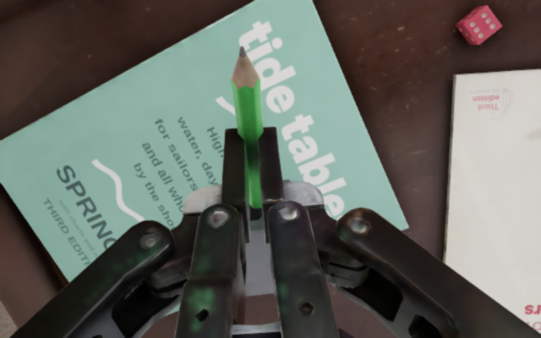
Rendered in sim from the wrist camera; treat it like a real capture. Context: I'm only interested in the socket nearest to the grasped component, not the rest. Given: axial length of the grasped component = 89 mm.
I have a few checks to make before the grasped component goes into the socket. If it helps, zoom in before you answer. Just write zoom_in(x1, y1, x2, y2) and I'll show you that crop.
zoom_in(210, 140, 320, 250)
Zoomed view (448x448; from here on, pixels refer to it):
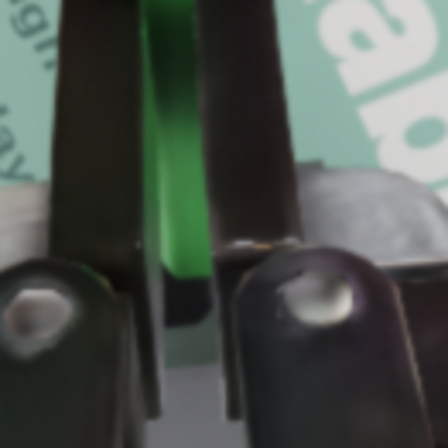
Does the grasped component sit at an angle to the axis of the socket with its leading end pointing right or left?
left
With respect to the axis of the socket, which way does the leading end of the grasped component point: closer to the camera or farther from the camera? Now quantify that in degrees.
farther, 20°
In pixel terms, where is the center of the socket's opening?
[171, 291]
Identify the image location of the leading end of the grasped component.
[194, 246]
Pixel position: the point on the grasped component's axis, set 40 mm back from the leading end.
[173, 40]
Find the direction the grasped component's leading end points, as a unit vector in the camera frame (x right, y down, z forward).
[0.02, 0.54, 0.84]
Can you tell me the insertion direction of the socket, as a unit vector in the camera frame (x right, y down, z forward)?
[0.12, 0.78, 0.61]
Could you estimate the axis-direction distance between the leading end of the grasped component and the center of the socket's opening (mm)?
4.4 mm
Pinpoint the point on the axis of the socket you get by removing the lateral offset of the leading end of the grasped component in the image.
[166, 263]
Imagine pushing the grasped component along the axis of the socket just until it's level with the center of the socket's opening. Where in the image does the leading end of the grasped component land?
[199, 274]
